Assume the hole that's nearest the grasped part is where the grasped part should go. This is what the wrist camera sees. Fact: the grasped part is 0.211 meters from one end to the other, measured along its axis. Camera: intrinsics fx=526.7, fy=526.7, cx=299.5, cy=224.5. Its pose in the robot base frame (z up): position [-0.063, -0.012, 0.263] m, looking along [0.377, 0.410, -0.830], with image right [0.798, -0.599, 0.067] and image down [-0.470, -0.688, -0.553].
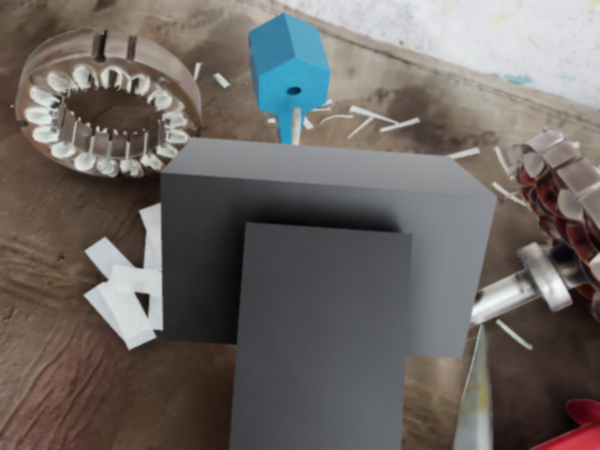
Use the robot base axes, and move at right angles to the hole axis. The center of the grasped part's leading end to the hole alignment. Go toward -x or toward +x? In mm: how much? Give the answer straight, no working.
0 mm

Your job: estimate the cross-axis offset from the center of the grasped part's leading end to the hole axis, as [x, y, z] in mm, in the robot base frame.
[-0.1, 0.0, 2.1]

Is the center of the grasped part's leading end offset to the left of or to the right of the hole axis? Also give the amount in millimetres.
0 mm

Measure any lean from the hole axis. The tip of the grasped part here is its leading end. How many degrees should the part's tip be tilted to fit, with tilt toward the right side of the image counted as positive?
-12°

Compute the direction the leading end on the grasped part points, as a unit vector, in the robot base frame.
[0.62, 0.78, 0.04]

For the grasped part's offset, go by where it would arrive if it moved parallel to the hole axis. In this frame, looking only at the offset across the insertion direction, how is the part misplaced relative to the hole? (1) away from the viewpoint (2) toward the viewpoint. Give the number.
1

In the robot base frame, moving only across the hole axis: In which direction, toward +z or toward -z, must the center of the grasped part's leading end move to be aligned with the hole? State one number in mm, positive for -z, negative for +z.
-2

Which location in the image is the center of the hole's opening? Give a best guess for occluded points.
(293, 91)

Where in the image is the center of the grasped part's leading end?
(296, 107)

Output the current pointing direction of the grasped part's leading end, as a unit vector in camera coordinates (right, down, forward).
[0.03, -0.85, 0.52]

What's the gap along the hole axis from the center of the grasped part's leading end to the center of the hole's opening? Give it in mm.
10 mm

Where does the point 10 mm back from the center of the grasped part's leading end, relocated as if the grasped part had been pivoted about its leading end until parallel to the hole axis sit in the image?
(300, 122)

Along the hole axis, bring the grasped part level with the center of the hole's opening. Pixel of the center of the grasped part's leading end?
(293, 94)

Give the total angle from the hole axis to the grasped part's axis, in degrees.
12
